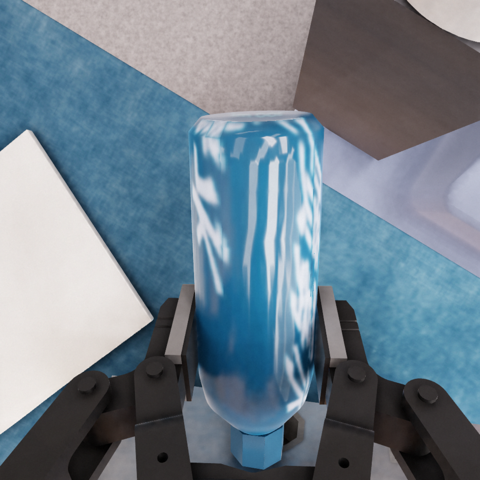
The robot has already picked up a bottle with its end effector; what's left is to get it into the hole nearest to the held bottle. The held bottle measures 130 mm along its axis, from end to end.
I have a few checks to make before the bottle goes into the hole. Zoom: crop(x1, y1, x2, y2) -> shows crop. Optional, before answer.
crop(150, 210, 420, 480)
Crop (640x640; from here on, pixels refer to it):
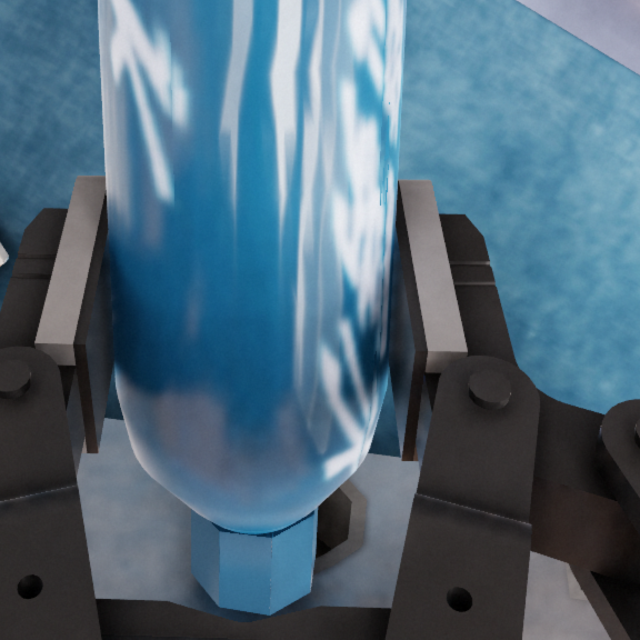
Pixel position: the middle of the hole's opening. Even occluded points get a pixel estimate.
[290, 511]
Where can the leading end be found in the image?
[254, 564]
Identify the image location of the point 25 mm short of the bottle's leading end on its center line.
[254, 444]
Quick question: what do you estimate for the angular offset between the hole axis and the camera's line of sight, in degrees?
45
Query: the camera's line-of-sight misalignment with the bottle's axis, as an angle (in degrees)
45
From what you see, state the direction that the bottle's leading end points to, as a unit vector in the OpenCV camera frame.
[0.01, 0.94, 0.35]
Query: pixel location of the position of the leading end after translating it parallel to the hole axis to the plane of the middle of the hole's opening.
[254, 579]
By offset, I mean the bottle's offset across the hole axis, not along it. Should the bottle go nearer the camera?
No
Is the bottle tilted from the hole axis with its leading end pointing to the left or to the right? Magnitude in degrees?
0°
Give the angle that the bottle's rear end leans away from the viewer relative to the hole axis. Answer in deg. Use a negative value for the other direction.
3
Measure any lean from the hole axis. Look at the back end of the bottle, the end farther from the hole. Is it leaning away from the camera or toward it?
Away
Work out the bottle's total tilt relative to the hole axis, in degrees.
3
